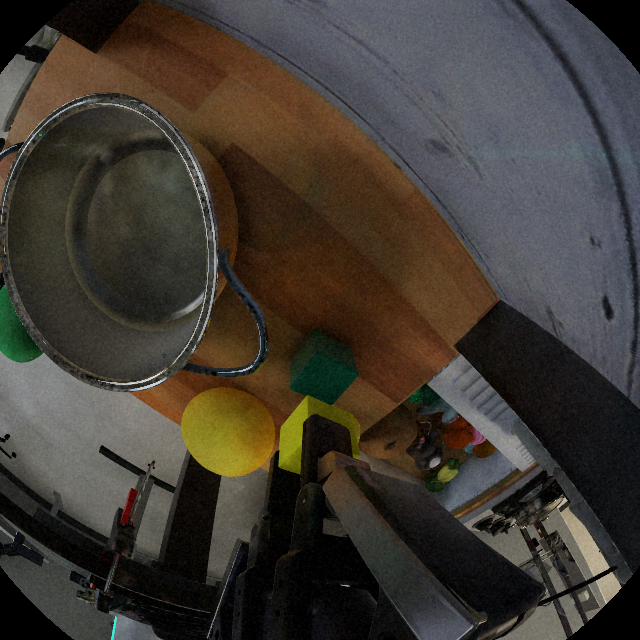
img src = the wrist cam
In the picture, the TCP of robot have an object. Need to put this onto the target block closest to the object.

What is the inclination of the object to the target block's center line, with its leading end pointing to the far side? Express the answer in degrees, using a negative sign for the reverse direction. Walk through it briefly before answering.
If it were straight, the object would be seen about 47° from end-on
It's seen about 46° from end-on
Its rear end leans 47 - 46 = 1° to the near side, so its leading end points to the far side
Answer: 1
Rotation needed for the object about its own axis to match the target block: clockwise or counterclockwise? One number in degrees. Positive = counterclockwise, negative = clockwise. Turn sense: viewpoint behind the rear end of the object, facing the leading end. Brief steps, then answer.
Across its leading end, its midline runs from (292, 411) to (338, 429)
Matched to the target block, that would run from (293, 411) to (338, 429)
So it's rolled about 0°
Answer: 0
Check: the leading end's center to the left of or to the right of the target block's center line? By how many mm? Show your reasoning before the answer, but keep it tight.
Leading end at (316, 420), target block at (324, 382)
Gap along the axis ≈ 16.0 mm
Pushed straight on, it lands at (314, 401)
Its miss has a component of 11.6 px left
Scale that way ≈ 1.74 px/mm
Offset = 11.6 / 1.74 = 6.7 mm
Answer: 6.7 mm left
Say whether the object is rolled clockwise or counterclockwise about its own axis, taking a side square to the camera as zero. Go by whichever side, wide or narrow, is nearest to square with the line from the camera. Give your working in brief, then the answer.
Across its leading end, its midline runs from (292, 411) to (338, 429)
Square to the camera, that would run from (289, 421) to (342, 419)
So it's rolled about 34° clockwise
Answer: Clockwise
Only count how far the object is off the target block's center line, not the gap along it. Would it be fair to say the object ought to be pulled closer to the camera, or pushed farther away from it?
pulled
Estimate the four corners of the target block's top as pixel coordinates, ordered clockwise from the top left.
(316, 352), (360, 374), (331, 408), (288, 389)
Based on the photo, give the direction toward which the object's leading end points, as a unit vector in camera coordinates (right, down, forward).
[-0.04, -0.43, 0.90]
